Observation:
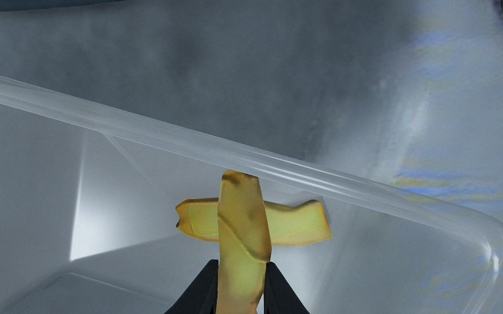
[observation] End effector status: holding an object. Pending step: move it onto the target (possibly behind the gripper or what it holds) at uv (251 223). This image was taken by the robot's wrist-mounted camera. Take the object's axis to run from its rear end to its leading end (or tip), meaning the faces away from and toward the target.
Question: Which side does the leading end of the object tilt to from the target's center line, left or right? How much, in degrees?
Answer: Left, 7°
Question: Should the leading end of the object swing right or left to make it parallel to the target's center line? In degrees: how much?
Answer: Right, 7°
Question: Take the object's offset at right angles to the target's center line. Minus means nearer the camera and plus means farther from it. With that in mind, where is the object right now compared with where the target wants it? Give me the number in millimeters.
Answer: +1.9 mm
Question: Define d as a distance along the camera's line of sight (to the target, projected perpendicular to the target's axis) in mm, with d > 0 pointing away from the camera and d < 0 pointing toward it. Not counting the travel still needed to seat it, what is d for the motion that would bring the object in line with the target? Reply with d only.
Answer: -1.9
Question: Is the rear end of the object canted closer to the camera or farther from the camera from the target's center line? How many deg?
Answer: Farther, 6°
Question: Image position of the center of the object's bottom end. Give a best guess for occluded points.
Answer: (242, 266)
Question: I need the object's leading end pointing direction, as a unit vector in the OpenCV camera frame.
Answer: [-0.01, -0.35, 0.94]
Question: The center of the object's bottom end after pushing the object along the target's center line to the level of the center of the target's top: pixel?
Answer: (250, 227)
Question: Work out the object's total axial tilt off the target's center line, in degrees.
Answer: 9°
